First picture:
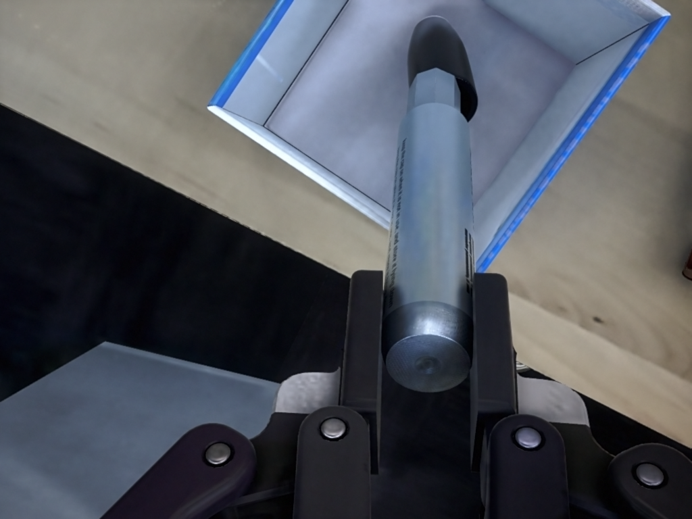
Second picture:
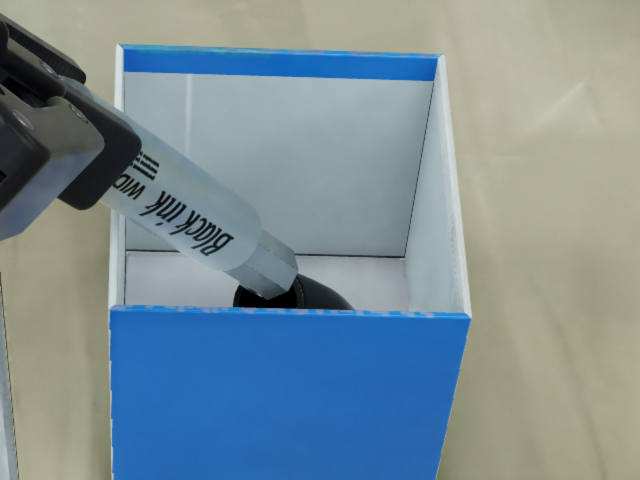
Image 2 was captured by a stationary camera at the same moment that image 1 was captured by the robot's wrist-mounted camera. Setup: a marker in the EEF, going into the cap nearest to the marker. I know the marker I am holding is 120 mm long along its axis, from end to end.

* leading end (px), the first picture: (434, 91)
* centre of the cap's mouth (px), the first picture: (444, 105)
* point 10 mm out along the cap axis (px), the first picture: (447, 122)
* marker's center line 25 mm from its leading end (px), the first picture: (432, 131)
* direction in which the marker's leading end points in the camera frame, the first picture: [0.10, -0.64, 0.76]
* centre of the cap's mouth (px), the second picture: (267, 304)
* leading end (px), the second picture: (272, 271)
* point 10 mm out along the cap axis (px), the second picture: (251, 297)
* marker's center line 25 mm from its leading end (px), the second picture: (229, 242)
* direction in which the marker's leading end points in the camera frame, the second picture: [0.43, 0.31, 0.85]
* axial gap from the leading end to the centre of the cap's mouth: 3.9 mm
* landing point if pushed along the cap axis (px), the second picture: (278, 273)
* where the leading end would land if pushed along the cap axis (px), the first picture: (433, 84)

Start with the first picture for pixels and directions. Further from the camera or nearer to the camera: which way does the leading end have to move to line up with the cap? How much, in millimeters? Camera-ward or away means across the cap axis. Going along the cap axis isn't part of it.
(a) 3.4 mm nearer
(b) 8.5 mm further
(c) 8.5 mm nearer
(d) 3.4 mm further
b

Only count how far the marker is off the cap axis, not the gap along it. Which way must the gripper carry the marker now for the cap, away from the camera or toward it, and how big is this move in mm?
Away from the camera, 8.5 mm.

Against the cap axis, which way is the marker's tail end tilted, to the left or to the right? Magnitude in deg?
4.8° left

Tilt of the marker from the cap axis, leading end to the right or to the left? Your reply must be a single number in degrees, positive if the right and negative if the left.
4.8

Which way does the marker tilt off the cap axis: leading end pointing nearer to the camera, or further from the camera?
further
